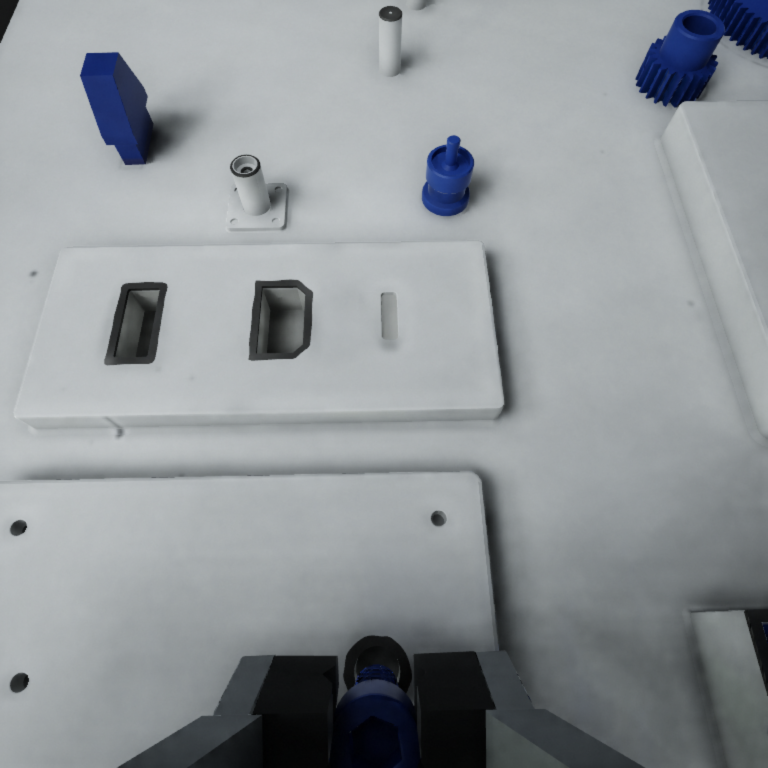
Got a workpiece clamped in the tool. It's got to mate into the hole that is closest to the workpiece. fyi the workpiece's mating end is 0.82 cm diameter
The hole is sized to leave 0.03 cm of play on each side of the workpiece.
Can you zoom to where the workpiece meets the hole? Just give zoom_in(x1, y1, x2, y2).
zoom_in(290, 570, 450, 730)
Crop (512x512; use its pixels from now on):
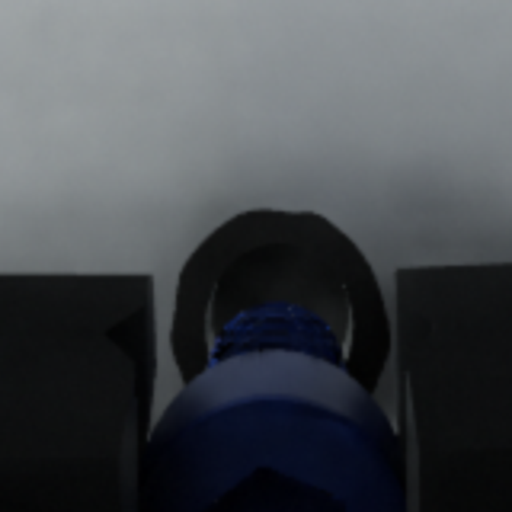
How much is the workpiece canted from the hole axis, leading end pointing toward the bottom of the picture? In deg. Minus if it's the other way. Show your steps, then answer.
Leading end at [276, 376]
20 mm back along its center line: [273, 496]
If it were straight, that would be at [272, 422]
The difference has a component of 74.9 px toward the bottom of the picture
At about 24.53 px/mm, that's 74.9 / 24.53 = 3.1 mm
Its rear end leans asin(3.1 / 20) = 9° that way, so its leading end points toward the top of the picture
Answer: -9
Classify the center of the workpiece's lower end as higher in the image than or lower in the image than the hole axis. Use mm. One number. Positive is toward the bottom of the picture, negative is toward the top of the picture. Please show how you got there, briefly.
Leading end at [276, 376], hole at [279, 325]
Gap along the axis ≈ 1.8 mm
Pushed straight in, it lands at [276, 373]
Its miss has a component of 47.4 px toward the bottom of the picture
Scale that way ≈ 19.01 px/mm
Offset = 47.4 / 19.01 = 2.5 mm
Answer: 2.5
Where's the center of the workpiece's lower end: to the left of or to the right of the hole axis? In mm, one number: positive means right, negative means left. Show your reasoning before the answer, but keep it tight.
Leading end at [276, 376], hole at [279, 325]
Gap along the axis ≈ 1.8 mm
Pushed straight in, it lands at [276, 373]
Its miss has a component of 2.3 px left
Scale that way ≈ 16.63 px/mm
Offset = 2.3 / 16.63 = 0.1 mm
Answer: -0.1
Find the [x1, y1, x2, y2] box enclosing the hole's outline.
[205, 243, 353, 411]
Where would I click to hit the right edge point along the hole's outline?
[353, 325]
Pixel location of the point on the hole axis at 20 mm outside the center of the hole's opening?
[276, 359]
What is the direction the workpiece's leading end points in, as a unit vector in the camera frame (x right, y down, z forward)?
[-0.01, 0.27, 0.96]
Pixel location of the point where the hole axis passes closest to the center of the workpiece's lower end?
[278, 328]
